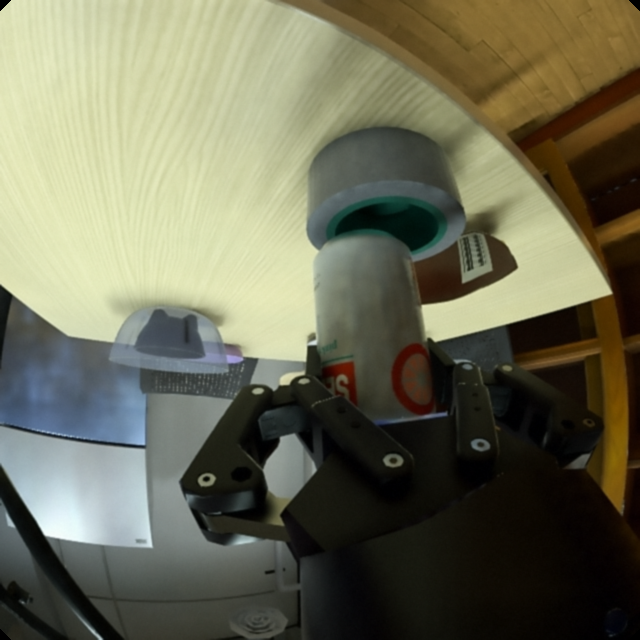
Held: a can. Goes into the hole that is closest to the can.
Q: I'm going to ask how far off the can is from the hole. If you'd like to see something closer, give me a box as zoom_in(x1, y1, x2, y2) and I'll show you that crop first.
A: zoom_in(170, 120, 520, 470)
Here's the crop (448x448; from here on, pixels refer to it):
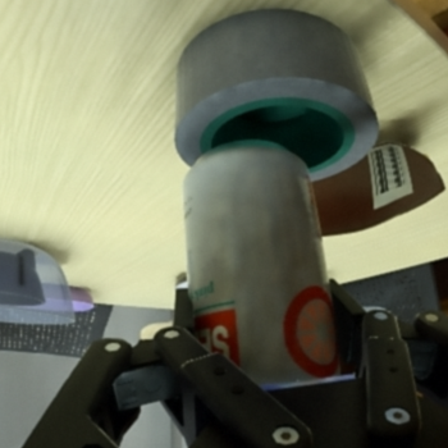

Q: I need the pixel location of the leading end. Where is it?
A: [243, 166]

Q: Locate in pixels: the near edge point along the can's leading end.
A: [238, 139]

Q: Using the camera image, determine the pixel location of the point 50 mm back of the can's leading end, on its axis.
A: [256, 272]

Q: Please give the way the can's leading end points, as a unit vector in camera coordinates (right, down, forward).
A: [-0.06, -0.95, 0.30]

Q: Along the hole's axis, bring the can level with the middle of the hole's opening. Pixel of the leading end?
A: [242, 152]

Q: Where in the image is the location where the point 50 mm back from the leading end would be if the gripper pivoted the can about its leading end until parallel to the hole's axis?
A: [248, 274]

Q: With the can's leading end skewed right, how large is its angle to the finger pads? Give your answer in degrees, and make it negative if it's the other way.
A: -0.2

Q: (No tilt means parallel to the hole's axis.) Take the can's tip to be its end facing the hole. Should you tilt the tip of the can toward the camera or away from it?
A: toward

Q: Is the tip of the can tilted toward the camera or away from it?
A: away

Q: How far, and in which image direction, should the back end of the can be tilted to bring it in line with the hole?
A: 4.0° to the left

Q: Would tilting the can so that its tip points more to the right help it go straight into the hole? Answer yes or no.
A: yes

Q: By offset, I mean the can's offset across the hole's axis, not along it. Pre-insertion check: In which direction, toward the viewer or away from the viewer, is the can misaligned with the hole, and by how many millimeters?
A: Away from the viewer, 4 mm

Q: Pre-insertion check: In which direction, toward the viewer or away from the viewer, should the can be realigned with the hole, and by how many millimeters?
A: Toward the viewer, 4 mm
